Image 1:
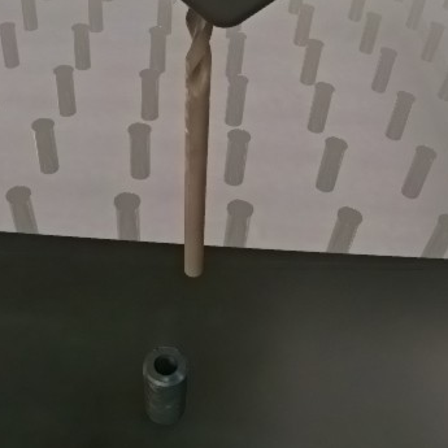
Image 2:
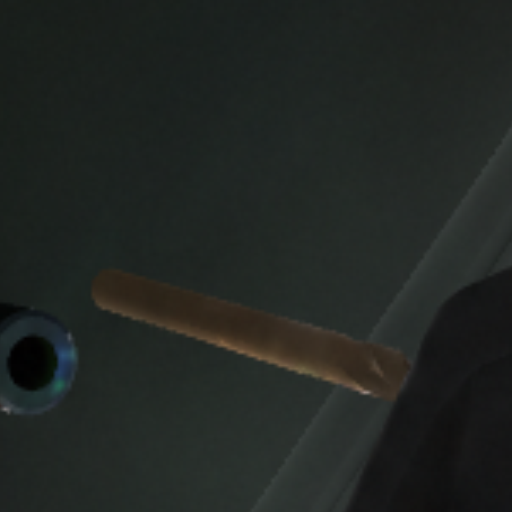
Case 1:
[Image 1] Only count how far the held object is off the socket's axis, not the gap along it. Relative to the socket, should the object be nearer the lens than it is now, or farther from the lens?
Nearer
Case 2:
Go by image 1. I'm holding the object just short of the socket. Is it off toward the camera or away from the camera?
It's off away from the camera.
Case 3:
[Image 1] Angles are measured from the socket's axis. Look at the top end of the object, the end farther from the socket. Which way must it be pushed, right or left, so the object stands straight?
Right
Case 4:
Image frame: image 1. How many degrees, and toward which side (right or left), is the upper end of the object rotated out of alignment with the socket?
2° to the left
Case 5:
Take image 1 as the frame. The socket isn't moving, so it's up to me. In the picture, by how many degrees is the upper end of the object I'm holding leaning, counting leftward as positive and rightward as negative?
2°
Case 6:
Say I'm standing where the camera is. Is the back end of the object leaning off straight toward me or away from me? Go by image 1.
Toward
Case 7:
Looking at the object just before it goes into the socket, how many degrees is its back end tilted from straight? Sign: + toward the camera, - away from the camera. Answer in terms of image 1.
+2°
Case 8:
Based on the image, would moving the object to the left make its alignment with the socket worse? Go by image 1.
No
